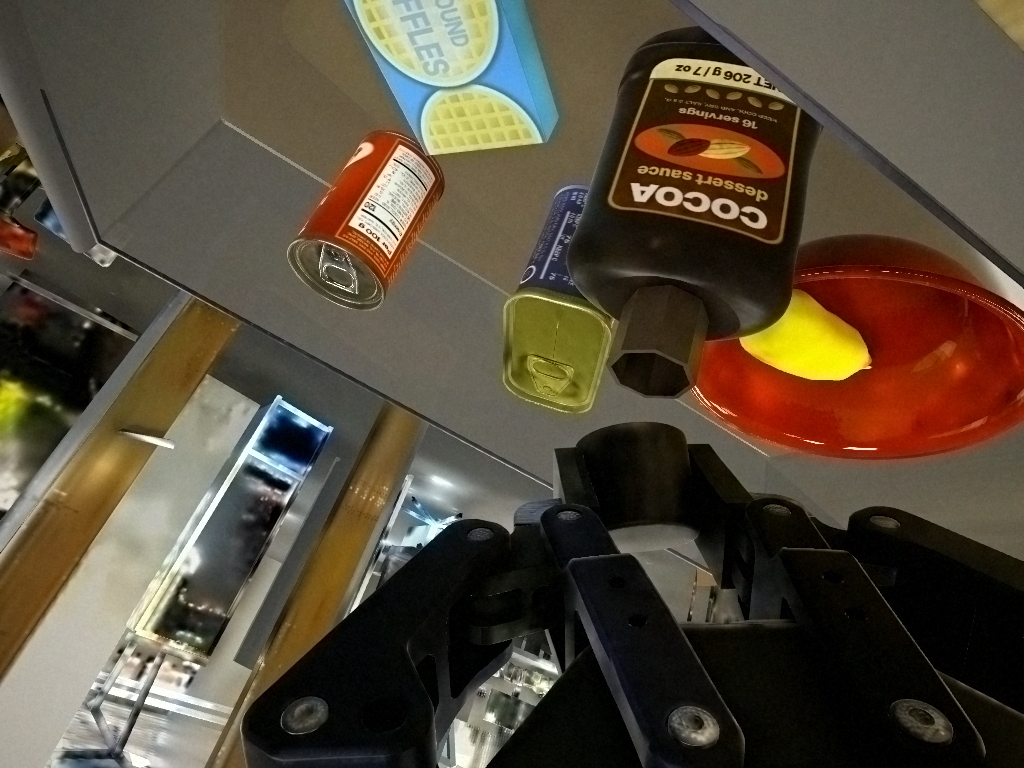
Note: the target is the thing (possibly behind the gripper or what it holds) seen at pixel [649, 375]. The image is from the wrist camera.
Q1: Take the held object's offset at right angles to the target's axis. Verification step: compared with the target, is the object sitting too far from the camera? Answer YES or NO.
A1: YES
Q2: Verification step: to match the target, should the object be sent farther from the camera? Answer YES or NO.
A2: NO
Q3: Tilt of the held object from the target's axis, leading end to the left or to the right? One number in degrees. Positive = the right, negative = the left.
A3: -19.5
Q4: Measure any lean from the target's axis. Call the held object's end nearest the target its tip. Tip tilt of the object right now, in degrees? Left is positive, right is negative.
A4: +19.5°
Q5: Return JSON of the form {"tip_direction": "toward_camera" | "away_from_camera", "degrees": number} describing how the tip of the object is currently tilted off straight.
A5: {"tip_direction": "toward_camera", "degrees": 3.0}
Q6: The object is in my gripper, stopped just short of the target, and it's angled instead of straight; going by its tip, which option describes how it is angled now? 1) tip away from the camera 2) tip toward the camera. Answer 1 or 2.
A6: 2
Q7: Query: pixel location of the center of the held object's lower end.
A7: (629, 444)
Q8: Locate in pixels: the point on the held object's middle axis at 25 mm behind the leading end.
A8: (640, 534)
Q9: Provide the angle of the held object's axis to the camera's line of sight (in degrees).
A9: 67.9 degrees
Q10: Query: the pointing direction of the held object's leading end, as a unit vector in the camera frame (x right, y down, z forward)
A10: [-0.02, -0.88, 0.48]
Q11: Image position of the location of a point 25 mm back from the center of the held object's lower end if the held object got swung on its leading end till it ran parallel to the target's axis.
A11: (607, 528)
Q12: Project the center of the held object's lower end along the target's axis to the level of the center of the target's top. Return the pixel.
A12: (644, 385)
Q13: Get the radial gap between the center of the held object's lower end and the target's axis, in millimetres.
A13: 6 mm
